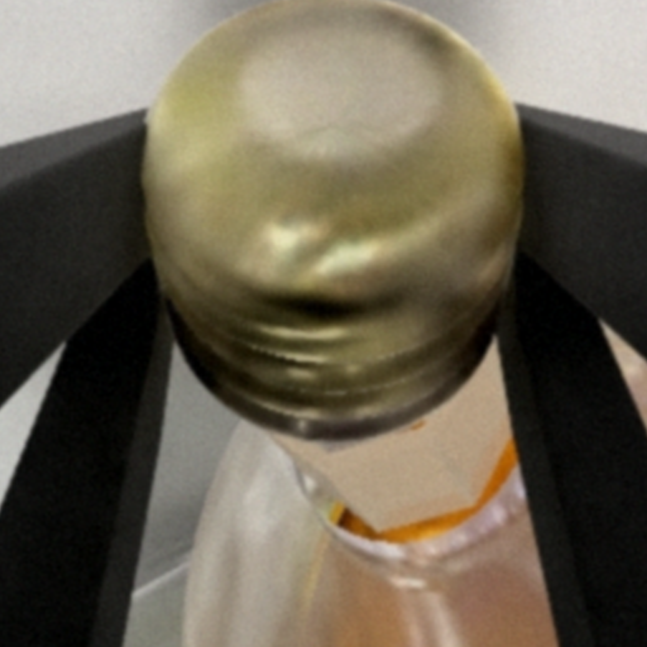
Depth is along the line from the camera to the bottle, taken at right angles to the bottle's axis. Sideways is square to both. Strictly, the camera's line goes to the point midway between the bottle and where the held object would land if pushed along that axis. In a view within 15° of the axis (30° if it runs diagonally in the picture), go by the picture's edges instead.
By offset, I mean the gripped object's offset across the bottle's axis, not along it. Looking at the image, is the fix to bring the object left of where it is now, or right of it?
The fix is to bring it left.

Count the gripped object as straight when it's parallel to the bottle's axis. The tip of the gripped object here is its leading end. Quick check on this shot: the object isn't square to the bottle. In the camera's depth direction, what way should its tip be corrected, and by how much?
Toward the camera, 11.7°

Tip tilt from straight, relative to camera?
11.7° away from the camera.

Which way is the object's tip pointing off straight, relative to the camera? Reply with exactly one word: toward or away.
away

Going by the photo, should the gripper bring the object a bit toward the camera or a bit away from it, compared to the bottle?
A bit toward the camera, 2 mm.

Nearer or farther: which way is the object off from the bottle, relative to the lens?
Farther

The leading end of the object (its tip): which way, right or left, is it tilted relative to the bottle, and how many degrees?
Left, 16.3°
